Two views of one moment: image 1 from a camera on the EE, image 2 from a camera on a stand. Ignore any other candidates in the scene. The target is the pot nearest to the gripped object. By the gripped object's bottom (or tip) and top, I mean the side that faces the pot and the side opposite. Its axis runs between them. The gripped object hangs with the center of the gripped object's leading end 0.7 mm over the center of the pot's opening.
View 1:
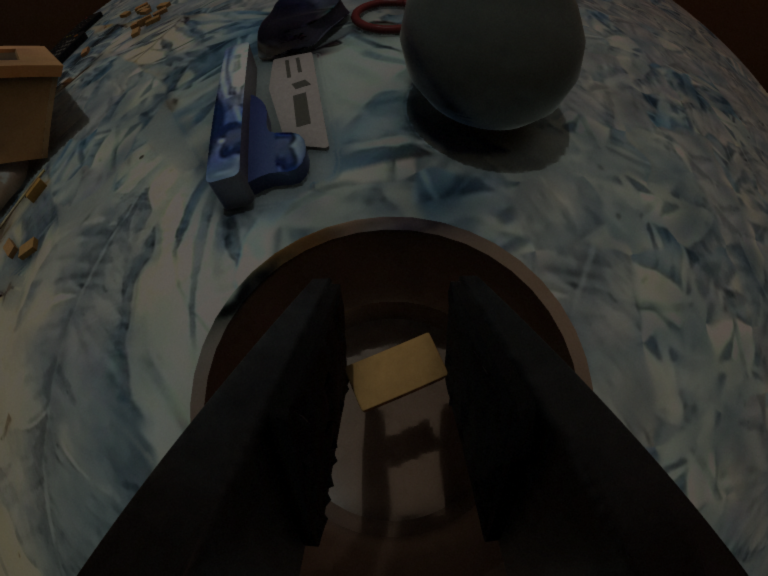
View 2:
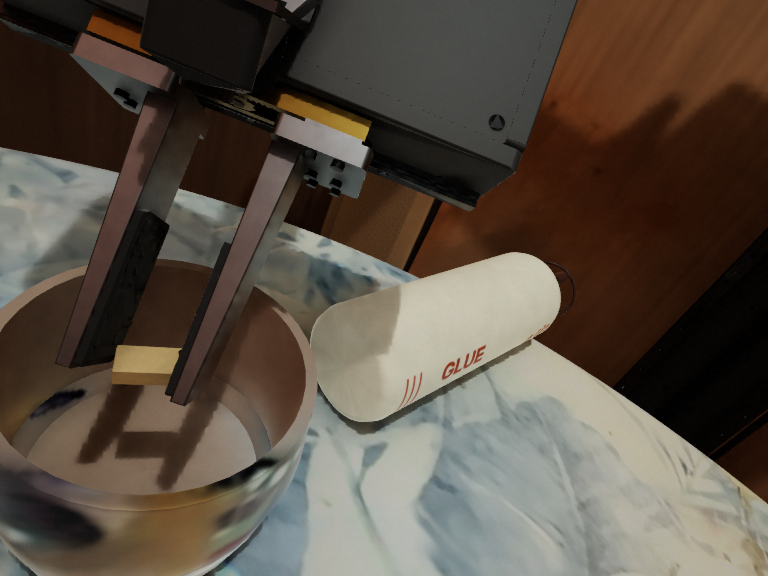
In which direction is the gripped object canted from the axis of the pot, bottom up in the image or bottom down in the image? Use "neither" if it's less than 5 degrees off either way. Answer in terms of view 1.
neither
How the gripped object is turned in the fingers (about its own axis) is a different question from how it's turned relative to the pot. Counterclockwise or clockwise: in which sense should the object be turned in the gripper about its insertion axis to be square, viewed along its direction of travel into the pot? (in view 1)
Clockwise
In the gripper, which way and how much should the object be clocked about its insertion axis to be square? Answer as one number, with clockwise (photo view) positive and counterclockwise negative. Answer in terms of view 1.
22°
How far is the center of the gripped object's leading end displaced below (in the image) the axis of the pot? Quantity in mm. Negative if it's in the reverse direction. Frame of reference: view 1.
-7.4
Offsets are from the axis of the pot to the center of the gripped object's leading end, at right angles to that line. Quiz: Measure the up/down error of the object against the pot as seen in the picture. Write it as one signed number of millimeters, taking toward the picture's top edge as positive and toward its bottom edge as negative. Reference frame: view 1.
+7.4 mm
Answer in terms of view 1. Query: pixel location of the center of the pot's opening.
(391, 408)
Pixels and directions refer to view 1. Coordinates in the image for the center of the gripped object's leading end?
(396, 375)
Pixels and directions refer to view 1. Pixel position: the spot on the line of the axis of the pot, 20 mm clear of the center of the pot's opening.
(390, 400)
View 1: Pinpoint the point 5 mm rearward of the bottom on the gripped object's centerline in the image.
(396, 371)
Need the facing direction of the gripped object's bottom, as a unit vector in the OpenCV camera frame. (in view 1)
[0.02, 0.38, 0.92]
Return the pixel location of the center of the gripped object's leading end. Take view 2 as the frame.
(150, 371)
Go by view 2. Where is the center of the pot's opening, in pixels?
(165, 358)
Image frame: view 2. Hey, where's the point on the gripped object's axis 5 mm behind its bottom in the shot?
(151, 361)
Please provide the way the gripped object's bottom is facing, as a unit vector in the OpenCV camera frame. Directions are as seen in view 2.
[-0.34, 0.74, 0.58]
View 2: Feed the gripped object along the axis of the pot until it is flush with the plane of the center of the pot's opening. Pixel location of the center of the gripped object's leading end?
(150, 373)
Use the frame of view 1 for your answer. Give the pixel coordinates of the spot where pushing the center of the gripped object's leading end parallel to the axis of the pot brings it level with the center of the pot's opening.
(396, 375)
